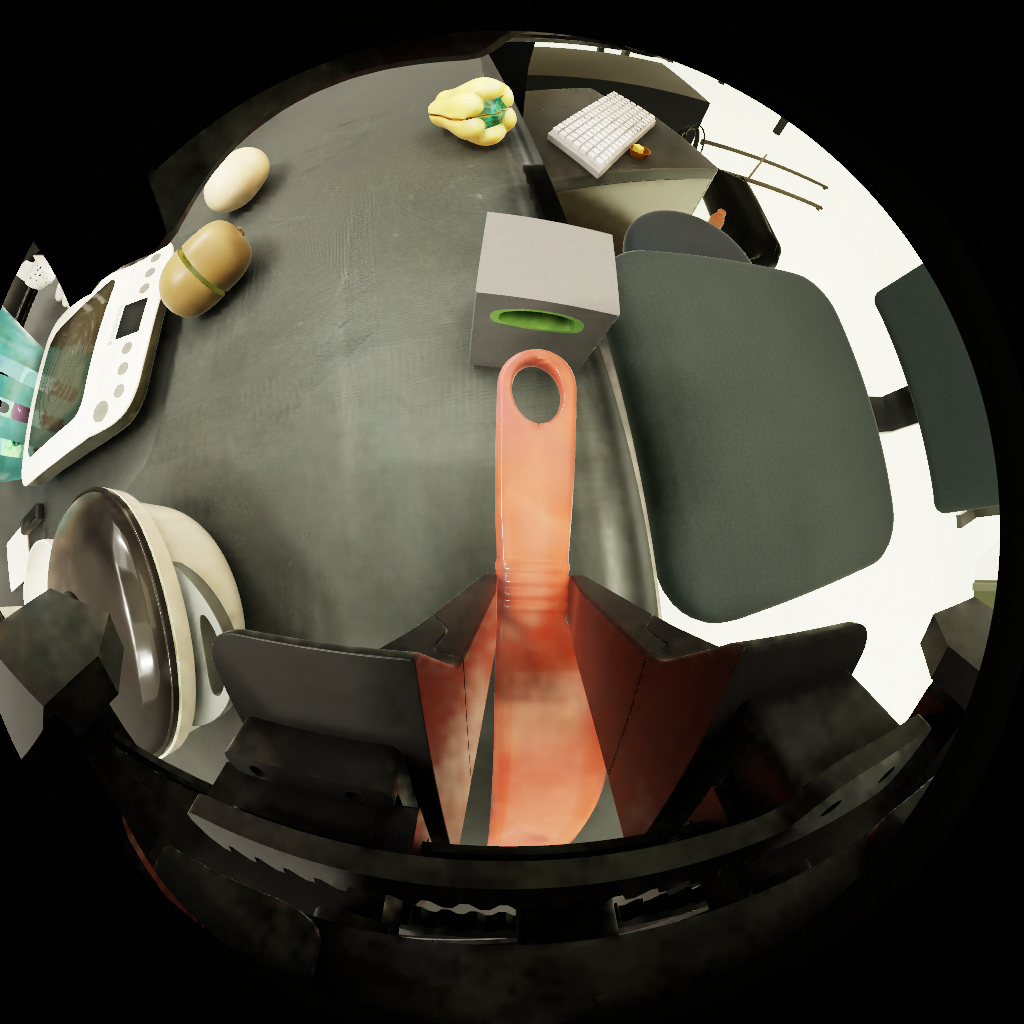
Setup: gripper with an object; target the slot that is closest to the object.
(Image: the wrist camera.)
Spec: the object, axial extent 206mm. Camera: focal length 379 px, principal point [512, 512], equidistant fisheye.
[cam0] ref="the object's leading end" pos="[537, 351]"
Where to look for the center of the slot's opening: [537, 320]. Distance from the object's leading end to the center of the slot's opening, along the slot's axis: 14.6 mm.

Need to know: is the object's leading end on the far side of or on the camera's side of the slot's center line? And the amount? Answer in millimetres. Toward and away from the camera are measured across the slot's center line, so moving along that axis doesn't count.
Camera's side, 3.8 mm
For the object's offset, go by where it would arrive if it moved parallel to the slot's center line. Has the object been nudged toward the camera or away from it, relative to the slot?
Toward it
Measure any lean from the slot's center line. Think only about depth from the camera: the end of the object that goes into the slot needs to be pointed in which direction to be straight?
Away from the camera
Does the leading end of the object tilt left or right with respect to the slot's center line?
Left
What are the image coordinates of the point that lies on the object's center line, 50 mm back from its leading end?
[539, 513]
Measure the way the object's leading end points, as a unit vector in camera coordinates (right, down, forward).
[0.00, -1.00, 0.01]
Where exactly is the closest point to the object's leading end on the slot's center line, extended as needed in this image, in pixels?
[536, 357]
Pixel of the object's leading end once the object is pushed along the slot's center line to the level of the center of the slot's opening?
[538, 314]
